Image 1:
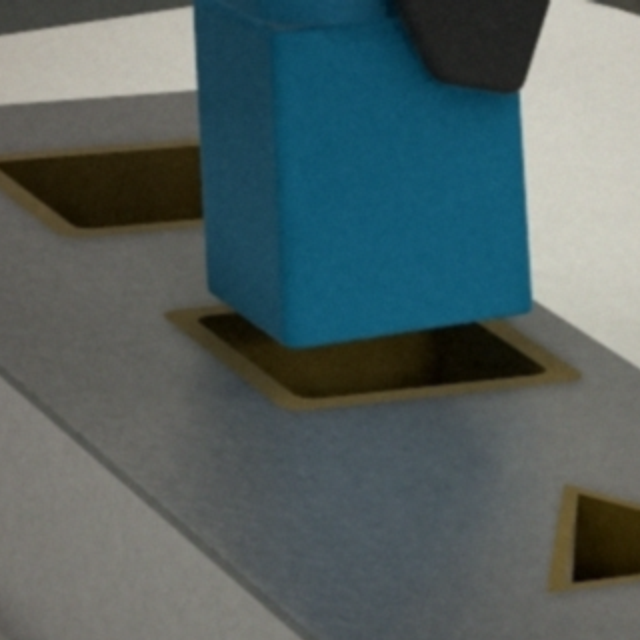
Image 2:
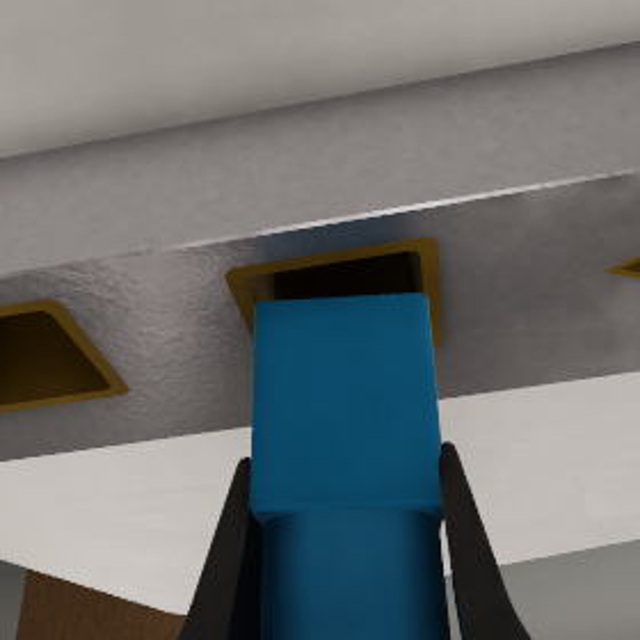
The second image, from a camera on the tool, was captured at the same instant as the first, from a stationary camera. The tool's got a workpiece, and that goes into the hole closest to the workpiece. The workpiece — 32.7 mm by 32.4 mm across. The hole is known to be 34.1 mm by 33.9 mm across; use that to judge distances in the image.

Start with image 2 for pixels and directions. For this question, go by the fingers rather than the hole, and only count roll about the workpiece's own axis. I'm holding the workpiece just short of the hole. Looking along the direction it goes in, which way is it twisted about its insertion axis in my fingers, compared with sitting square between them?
Clockwise
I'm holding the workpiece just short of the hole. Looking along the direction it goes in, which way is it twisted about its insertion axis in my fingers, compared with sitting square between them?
Clockwise
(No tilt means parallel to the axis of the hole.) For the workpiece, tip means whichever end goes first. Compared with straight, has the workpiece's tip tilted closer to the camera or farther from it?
Closer to the camera.
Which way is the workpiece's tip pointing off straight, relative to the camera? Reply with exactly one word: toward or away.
toward
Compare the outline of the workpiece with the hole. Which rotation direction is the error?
Clockwise
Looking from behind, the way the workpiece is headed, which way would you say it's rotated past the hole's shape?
Clockwise.
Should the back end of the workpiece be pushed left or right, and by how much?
Right, 4.0°
